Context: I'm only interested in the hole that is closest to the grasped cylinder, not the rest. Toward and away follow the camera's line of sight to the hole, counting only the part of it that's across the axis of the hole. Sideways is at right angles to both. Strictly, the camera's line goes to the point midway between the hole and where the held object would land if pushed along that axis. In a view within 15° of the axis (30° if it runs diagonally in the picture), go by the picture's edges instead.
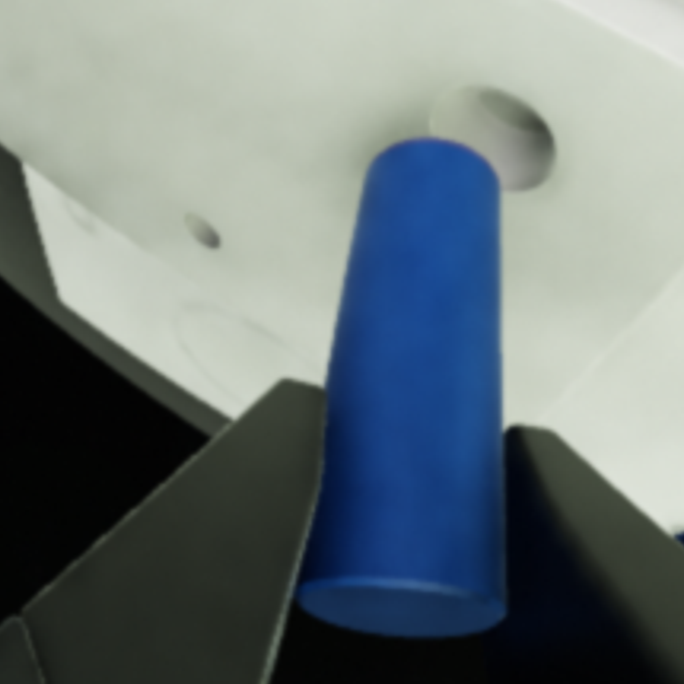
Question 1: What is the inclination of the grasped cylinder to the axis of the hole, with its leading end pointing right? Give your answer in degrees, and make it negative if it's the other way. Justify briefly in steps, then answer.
Leading end at (432, 189)
30 mm back along its center line: (412, 412)
If it were straight, that would be at (305, 394)
The difference has a component of 99.8 px right
At about 11.1 px/mm, that's 99.8 / 11.1 = 9.0 mm
Its back end leans asin(9.0 / 30) = 17° that way, so its leading end points left
Answer: -17

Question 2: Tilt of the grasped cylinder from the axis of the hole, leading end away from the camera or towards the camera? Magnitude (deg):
away, 10°

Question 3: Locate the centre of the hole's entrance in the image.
(491, 142)

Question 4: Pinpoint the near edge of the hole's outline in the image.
(518, 99)

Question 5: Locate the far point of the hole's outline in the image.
(467, 180)

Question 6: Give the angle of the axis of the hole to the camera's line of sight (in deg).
44°

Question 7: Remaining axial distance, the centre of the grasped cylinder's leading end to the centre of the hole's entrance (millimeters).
11.3 mm

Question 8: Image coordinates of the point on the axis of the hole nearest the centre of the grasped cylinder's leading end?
(457, 200)

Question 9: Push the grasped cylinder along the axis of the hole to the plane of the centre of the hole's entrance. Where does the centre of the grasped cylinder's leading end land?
(468, 132)
